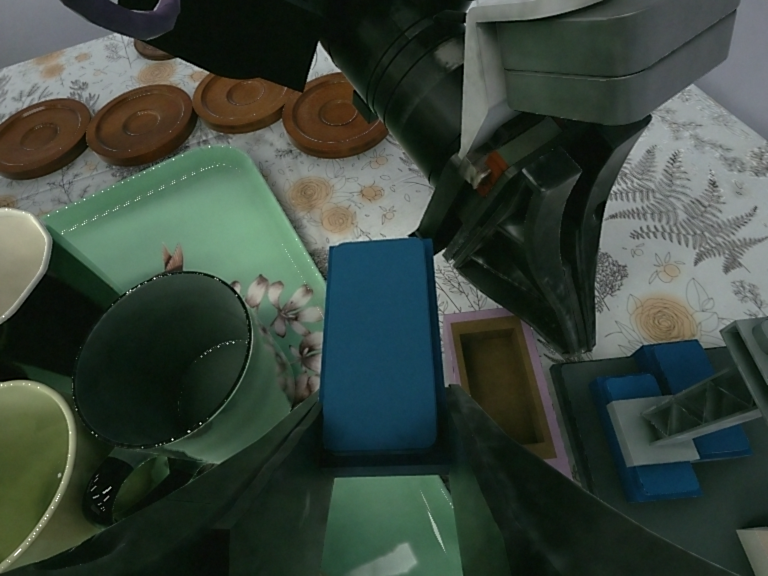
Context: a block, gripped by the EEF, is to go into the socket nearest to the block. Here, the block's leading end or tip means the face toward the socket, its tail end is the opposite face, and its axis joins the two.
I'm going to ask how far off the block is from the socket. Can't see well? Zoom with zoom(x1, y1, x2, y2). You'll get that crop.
zoom(150, 126, 600, 576)
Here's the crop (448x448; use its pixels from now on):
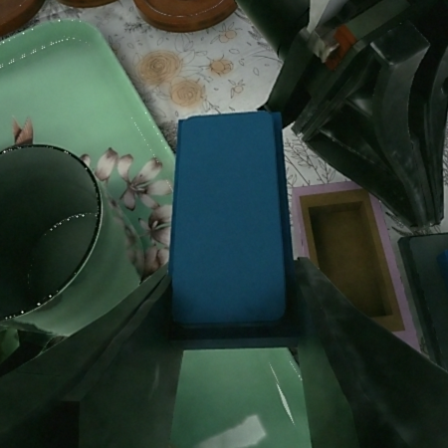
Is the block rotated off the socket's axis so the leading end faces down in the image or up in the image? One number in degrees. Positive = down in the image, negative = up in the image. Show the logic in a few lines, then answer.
Leading end at x=236, y=236
20 mm back along its center line: x=229, y=209
If it were straight, that would be at x=229, y=211
The difference has a component of 1.8 px up in the image
At about 3.49 px/mm, that's 1.8 / 3.49 = 0.5 mm
Its tail end leans asin(0.5 / 20) = 1° that way, so its leading end points down in the image
Answer: +1
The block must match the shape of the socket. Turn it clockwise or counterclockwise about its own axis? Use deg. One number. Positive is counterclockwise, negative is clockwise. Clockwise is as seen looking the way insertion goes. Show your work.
Across its leading end, its midline runs from x=185, y=238 to x=288, y=233
Matched to the socket, that would run from x=185, y=242 to x=288, y=230
So it's rolled about 4° clockwise
Answer: +4
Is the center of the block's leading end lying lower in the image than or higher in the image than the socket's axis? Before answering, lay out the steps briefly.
Leading end at x=236, y=236, socket at x=347, y=257
Gap along the axis ≈ 114.9 mm
Pushed straight in, it lands at x=255, y=305
Its miss has a component of 45.7 px down in the image
Scale that way ≈ 1.83 px/mm
Offset = 45.7 / 1.83 = 25.0 mm
Answer: Lower
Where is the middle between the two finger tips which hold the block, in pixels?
x=233, y=250
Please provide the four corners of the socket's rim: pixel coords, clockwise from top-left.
x=307, y=207, x=363, y=200, x=393, y=315, x=329, y=321
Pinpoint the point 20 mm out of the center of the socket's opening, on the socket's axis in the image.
x=352, y=246
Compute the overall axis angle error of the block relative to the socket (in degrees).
2
